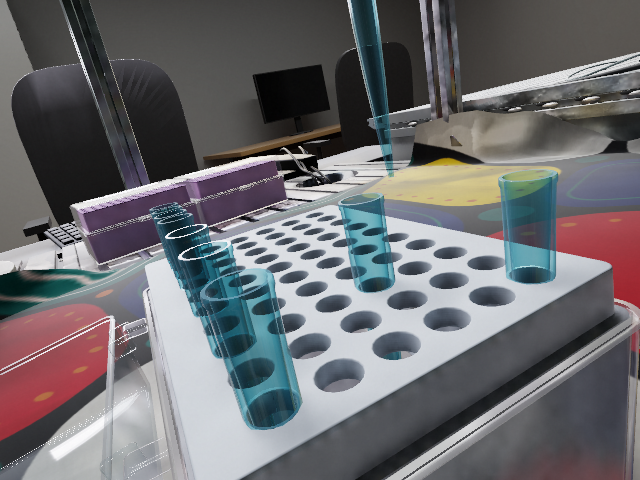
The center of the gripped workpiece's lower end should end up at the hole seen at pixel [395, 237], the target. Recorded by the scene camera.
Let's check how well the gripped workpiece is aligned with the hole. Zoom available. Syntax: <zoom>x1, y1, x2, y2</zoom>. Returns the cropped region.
<zoom>270, 20, 540, 290</zoom>
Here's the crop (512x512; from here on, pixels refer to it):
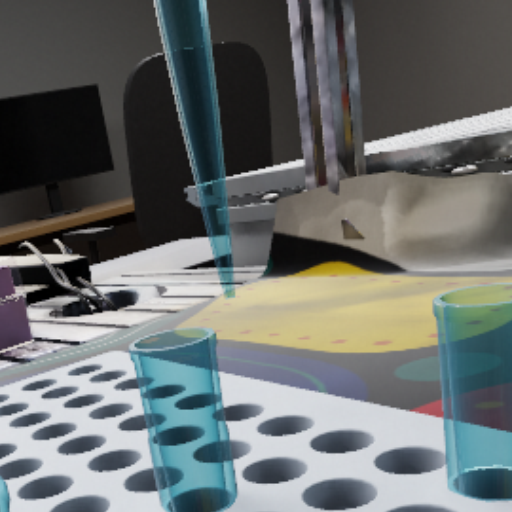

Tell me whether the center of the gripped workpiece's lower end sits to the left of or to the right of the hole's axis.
right

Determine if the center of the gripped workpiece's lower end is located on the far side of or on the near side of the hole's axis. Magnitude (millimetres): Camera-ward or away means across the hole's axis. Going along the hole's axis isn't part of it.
far side, 5.5 mm

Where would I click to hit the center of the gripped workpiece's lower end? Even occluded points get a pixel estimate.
[230, 297]

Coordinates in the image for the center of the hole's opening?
[238, 411]

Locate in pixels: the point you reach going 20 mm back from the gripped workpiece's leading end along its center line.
[206, 158]

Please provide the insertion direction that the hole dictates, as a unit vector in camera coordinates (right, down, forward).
[0.21, 0.93, 0.29]

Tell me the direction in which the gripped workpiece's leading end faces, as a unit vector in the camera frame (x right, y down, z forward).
[0.22, 0.93, 0.29]

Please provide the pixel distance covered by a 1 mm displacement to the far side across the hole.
2.2

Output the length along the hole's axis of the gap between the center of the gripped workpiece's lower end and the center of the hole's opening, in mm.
16.0 mm

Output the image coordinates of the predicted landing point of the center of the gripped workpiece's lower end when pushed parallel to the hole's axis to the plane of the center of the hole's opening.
[246, 399]

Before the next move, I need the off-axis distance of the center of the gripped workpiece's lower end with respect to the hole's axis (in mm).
5.7 mm
